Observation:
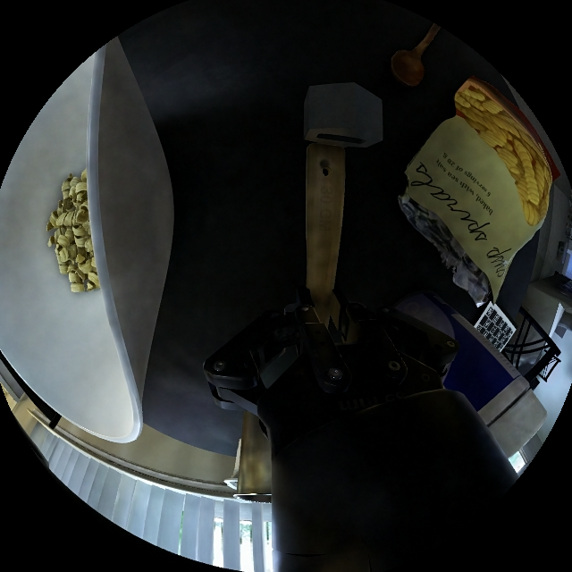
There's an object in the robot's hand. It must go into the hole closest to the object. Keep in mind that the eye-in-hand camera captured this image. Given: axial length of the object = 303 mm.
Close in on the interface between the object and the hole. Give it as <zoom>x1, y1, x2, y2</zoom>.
<zoom>220, 120, 430, 330</zoom>
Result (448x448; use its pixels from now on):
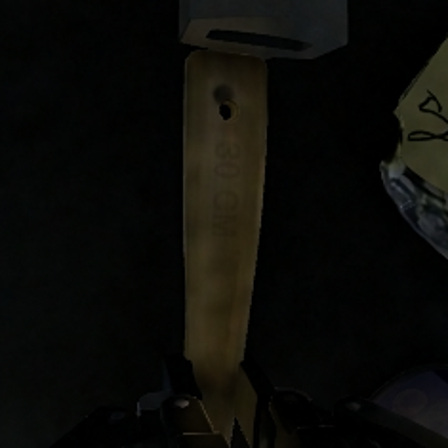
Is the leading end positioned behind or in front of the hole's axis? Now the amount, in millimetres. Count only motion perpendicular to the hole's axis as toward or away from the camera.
15.7 mm behind
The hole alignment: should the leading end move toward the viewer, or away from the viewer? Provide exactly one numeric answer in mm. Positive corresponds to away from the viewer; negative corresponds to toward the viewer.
-15.7
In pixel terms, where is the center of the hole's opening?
(259, 40)
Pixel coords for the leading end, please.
(225, 53)
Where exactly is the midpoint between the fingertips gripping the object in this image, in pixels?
(206, 374)
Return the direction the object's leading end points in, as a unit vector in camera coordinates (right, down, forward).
[0.01, -0.90, -0.44]
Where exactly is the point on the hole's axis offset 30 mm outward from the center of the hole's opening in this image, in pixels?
(255, 141)
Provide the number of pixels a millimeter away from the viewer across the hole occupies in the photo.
0.9
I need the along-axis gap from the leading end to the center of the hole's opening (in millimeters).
1.0
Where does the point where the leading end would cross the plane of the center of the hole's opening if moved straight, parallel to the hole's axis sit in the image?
(225, 50)
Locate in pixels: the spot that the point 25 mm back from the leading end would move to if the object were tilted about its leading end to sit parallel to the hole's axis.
(223, 128)
